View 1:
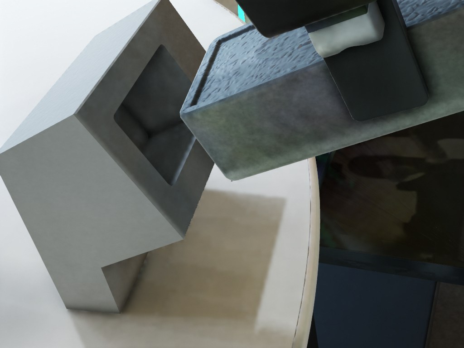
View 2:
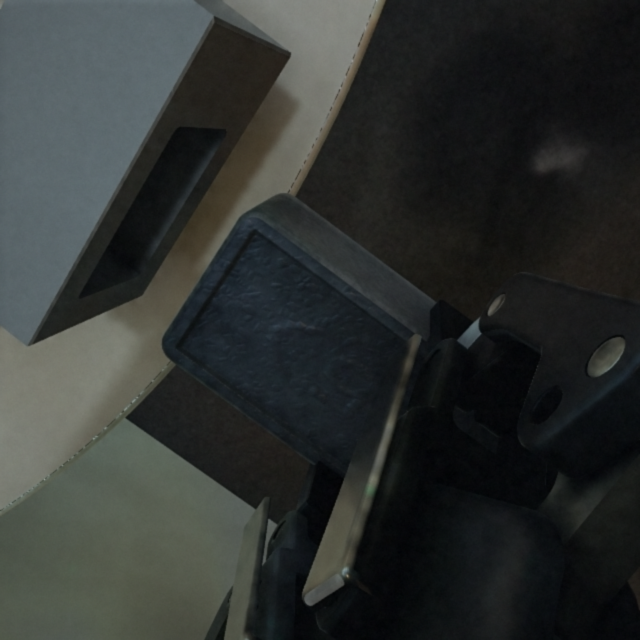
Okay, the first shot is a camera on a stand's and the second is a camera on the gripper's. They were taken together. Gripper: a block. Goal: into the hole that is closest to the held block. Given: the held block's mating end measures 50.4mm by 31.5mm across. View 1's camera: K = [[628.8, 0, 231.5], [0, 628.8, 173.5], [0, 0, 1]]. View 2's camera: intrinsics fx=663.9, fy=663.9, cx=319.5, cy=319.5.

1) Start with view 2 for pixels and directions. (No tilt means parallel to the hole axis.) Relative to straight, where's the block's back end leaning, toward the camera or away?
It's leaning away from the camera.

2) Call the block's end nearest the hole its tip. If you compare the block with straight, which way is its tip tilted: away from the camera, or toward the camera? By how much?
Toward the camera, 3.5 degrees

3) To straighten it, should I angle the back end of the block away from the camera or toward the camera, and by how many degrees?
Toward the camera, 3.5 degrees

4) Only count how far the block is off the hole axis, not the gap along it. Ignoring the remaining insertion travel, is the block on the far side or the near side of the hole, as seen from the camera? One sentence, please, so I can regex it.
It is on the far side.

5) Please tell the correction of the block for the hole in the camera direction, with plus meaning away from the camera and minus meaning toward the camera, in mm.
-7 mm

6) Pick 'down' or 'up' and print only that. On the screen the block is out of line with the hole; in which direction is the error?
down
